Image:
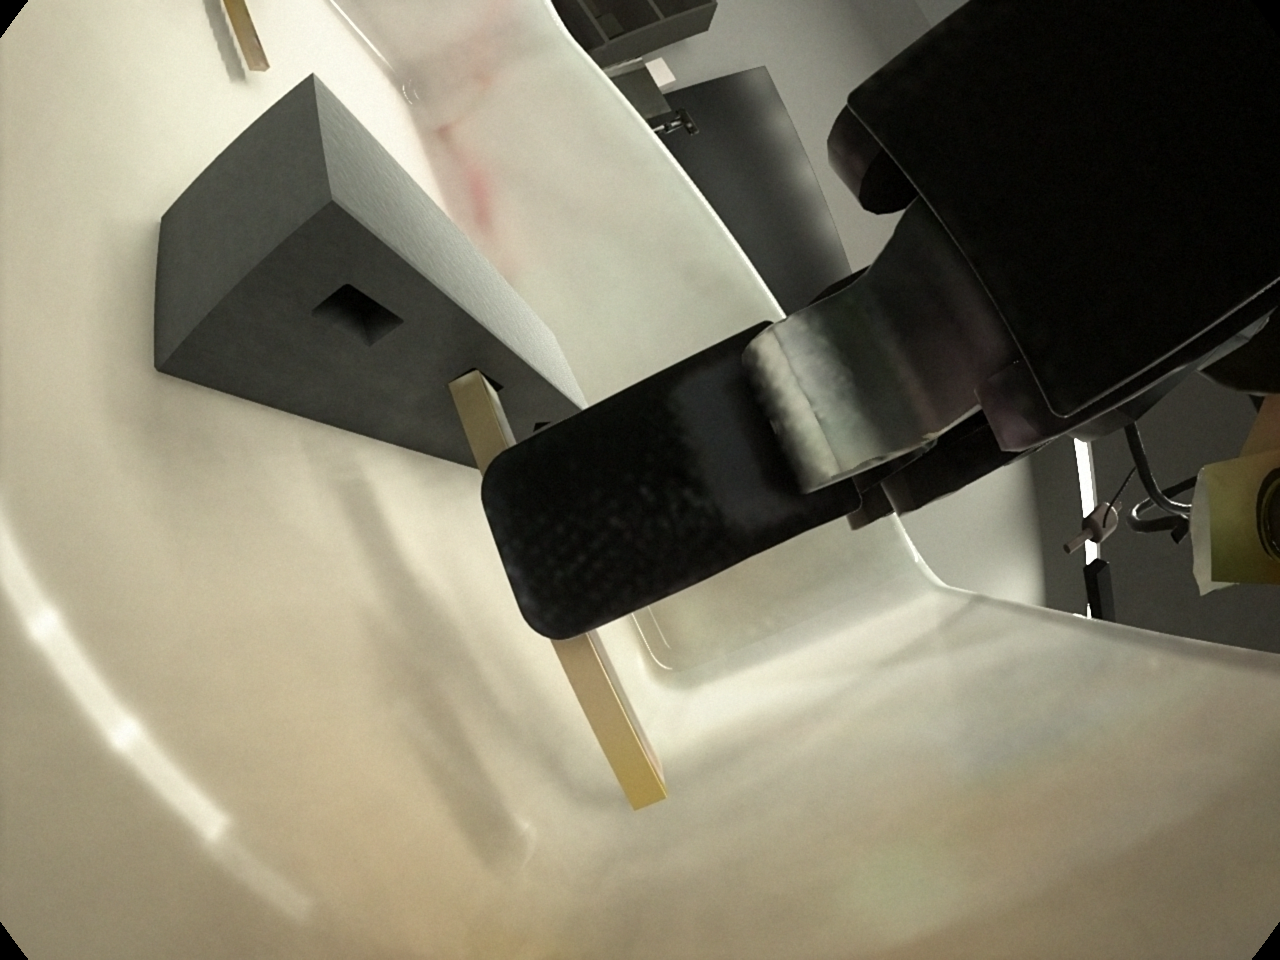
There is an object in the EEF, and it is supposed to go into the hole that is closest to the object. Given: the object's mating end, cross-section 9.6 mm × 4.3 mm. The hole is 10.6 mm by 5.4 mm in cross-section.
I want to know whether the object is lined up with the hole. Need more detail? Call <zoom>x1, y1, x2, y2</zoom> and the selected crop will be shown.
<zoom>330, 270, 540, 480</zoom>
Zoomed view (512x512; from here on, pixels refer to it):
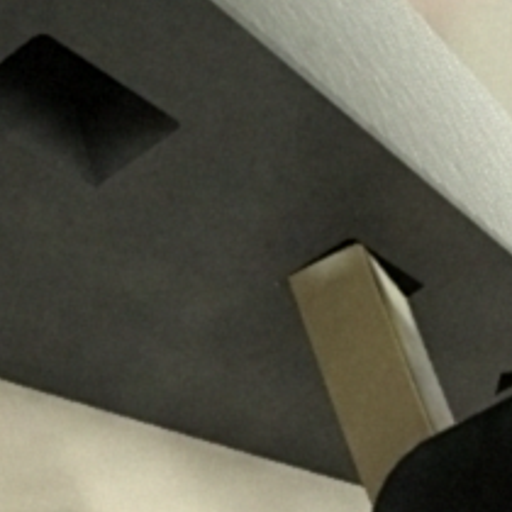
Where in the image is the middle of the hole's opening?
(354, 284)
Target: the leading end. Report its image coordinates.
(348, 282)
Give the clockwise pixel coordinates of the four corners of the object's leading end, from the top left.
(285, 268), (358, 233), (405, 295), (339, 326)
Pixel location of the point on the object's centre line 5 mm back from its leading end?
(377, 359)
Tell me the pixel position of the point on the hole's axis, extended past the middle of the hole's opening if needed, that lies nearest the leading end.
(370, 325)
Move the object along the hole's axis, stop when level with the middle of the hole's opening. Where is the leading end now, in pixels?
(331, 239)
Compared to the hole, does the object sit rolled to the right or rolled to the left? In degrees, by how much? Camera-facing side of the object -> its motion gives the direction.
right, 10.5°
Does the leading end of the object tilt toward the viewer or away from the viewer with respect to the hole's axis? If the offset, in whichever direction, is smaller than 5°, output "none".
none
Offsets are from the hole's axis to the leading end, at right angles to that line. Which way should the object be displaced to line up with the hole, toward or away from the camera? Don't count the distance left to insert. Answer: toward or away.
away
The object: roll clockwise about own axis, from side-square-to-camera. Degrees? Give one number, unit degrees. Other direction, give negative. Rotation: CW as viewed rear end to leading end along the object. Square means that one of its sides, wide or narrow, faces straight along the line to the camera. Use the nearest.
-9.0
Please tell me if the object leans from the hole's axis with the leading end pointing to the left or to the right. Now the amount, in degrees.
right, 1.2°
